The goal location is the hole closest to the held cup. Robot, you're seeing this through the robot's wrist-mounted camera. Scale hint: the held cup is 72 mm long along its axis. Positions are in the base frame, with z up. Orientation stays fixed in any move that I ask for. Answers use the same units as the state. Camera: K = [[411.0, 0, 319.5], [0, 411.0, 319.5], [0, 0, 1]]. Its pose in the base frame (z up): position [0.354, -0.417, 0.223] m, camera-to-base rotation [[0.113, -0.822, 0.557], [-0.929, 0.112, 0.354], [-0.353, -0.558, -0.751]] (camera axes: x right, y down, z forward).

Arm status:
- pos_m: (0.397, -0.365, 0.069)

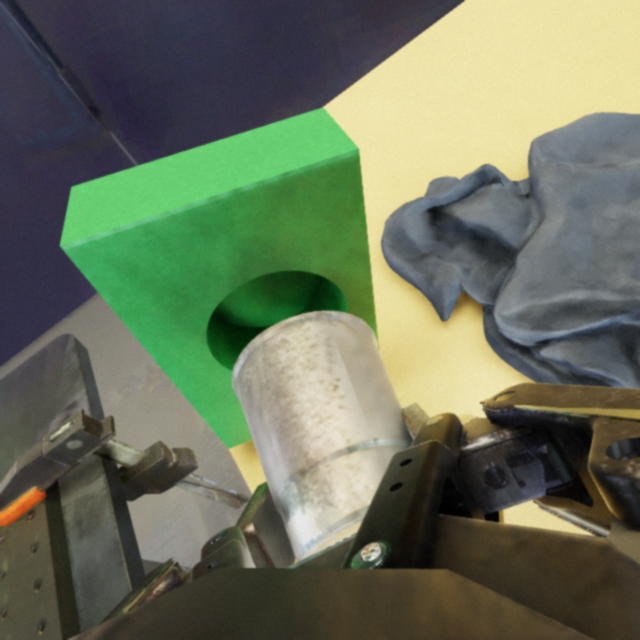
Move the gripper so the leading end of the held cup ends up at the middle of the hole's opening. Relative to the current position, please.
(0.019, 0.015, 0.003)
